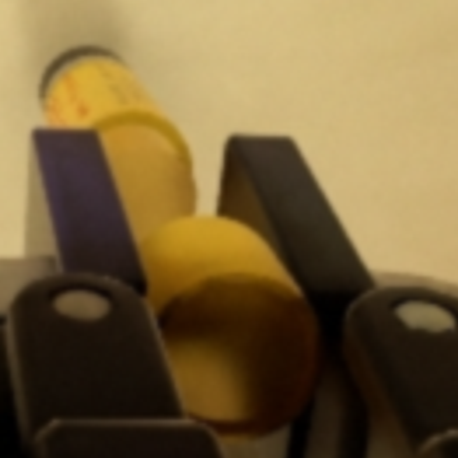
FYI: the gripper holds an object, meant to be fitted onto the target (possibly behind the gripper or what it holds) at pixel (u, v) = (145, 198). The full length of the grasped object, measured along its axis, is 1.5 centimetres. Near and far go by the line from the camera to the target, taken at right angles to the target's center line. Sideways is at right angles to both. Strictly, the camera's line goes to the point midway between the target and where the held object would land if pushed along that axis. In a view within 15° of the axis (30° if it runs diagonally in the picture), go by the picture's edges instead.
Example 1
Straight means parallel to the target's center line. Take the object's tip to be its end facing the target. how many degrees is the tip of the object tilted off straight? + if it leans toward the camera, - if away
+4°
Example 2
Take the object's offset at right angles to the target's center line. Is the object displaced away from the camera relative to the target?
Yes
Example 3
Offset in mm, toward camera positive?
-2.1 mm
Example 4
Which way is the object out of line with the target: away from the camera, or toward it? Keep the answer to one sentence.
It is out of line away from the camera.
